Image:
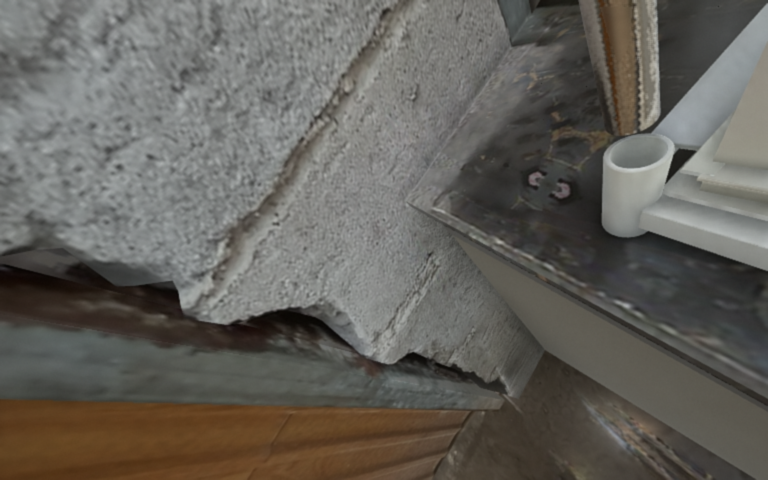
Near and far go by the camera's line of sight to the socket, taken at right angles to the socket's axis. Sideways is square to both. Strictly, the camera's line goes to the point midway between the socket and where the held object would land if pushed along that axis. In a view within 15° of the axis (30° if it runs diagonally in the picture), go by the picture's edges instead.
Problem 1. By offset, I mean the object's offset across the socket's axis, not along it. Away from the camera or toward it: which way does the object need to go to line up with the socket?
toward
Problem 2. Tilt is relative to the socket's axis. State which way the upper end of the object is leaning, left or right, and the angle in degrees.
Left, 7 degrees
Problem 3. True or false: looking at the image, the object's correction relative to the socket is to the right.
True
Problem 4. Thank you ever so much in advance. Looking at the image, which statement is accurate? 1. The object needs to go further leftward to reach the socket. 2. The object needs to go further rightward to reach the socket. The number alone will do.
2
